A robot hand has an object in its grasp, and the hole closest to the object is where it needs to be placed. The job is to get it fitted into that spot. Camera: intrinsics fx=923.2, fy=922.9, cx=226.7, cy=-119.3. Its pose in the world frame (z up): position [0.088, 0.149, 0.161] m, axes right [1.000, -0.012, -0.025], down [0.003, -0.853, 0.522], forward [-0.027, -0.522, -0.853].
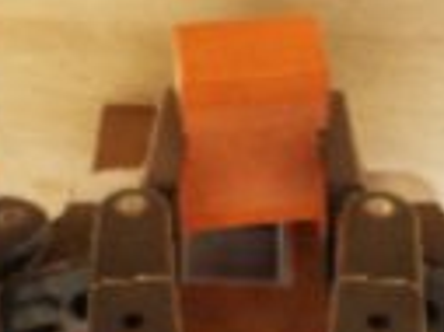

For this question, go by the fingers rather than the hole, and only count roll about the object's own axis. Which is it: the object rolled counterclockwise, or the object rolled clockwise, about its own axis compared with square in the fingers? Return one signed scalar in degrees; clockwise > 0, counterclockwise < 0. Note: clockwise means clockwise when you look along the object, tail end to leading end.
-8.0
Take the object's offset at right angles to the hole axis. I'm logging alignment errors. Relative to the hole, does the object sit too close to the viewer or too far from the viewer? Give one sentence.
It sits too far from the viewer.
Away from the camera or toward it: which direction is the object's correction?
Toward the camera.
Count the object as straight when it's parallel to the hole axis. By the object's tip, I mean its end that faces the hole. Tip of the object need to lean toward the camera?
No
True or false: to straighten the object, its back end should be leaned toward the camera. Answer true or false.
true
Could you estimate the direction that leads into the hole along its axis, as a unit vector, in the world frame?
[-0.06, -1.00, 0.00]
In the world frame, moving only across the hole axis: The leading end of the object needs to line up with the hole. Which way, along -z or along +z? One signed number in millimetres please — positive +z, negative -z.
+4.3
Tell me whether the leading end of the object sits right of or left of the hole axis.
Right
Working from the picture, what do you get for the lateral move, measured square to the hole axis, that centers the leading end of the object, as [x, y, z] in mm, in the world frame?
[-8.9, 0.5, 4.3]
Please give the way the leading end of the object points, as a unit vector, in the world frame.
[0.00, -1.00, 0.09]
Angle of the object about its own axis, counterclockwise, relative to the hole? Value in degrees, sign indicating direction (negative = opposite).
+7.2
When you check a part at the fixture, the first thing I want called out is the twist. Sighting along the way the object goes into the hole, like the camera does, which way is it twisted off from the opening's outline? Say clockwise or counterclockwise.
counterclockwise
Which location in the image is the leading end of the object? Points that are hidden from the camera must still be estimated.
(252, 191)
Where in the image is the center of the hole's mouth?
(207, 229)
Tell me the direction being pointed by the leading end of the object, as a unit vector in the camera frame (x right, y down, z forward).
[0.01, 0.90, 0.45]
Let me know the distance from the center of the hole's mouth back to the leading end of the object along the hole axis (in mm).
7.1
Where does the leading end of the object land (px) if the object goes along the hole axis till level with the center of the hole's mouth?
(250, 214)
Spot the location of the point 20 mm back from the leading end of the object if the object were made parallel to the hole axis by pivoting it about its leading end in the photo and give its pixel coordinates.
(258, 123)
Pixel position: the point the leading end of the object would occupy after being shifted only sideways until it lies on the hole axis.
(209, 206)
